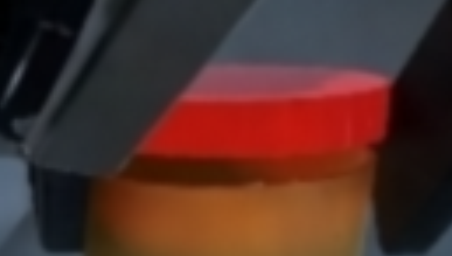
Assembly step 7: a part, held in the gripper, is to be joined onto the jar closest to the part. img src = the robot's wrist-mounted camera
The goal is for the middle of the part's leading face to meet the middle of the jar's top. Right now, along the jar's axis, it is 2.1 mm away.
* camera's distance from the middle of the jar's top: 17.2 cm
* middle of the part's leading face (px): [221, 130]
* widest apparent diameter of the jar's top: 305 px
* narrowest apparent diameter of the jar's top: 61 px
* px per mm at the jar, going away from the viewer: 1.3
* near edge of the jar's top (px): [219, 187]
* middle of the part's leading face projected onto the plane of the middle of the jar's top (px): [221, 143]
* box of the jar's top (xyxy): [73, 126, 378, 187]
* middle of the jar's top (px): [220, 153]
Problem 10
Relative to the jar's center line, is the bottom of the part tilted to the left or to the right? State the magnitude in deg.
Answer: left, 1°
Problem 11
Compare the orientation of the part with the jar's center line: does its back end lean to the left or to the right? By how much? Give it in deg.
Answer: right, 1°
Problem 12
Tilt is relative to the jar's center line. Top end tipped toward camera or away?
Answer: away
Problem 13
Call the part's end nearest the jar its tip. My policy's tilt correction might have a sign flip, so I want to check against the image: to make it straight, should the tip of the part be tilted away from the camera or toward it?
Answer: The tip should be tilted away from the camera.
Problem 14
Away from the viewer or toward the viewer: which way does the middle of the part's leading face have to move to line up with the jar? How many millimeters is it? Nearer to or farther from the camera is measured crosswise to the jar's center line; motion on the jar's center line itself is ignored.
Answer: Can't tell exactly from this view: somewhere between 10.0 mm toward and 1.0 mm away. A closer look or another angle would help.
